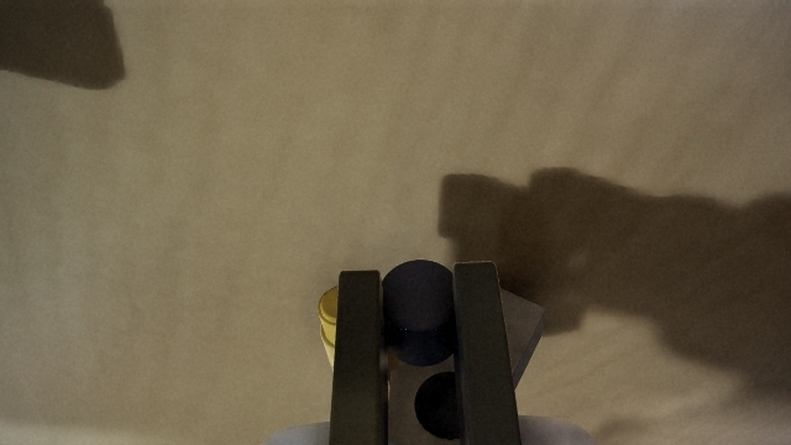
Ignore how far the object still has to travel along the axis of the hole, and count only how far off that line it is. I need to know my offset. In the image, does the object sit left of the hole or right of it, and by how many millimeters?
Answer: Left of it, 4.9 mm
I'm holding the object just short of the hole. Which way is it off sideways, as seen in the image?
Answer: Left.
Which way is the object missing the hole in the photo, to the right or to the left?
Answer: It's missing it to the left.
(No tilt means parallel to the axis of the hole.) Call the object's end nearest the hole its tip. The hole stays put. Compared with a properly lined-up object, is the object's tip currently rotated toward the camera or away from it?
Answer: The tip is rotated 5° away from the camera.
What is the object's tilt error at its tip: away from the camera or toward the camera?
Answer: The tip is off by 5° away from the camera.
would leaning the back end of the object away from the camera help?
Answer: yes
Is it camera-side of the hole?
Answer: No.
